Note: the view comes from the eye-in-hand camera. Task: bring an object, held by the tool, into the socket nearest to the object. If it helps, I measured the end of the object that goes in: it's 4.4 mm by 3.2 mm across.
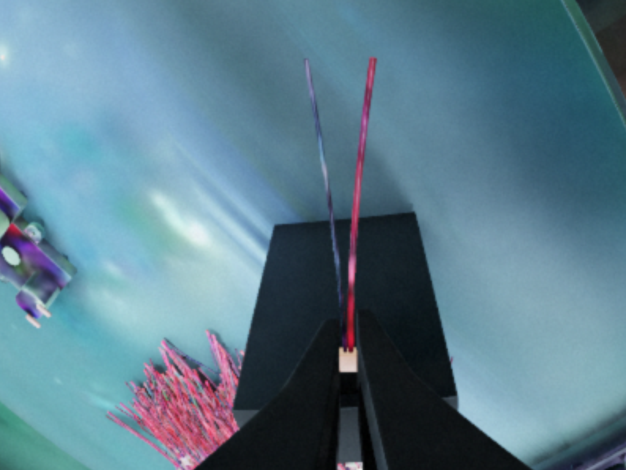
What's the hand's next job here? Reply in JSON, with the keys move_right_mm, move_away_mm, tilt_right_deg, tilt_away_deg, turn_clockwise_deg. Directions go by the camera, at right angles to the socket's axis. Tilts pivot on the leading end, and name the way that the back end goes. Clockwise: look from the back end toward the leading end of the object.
{"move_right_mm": -0.4, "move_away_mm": 1.8, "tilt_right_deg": -6, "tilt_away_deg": 0, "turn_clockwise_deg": -1}
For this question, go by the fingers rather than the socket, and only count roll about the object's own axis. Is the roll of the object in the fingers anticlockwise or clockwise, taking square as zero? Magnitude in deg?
Can't tell exactly from this view: somewhere between 21.0° clockwise and 8.0° anticlockwise. I'd look again from closer, or from another side.
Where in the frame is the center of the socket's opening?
(349, 383)
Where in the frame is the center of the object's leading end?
(348, 368)
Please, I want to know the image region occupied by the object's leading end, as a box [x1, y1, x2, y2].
[339, 363, 358, 372]
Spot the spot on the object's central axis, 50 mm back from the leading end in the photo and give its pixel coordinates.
(344, 179)
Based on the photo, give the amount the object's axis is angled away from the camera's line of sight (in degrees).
43.2°
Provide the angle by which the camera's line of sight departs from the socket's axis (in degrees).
40.6°
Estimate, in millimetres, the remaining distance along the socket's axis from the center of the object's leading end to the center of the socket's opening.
7.9 mm
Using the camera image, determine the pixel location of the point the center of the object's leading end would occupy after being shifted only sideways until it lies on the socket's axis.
(345, 363)
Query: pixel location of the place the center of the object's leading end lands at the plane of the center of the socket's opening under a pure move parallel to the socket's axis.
(352, 388)
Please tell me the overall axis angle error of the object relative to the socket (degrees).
5.8°
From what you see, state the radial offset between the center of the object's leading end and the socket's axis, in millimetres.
1.8 mm
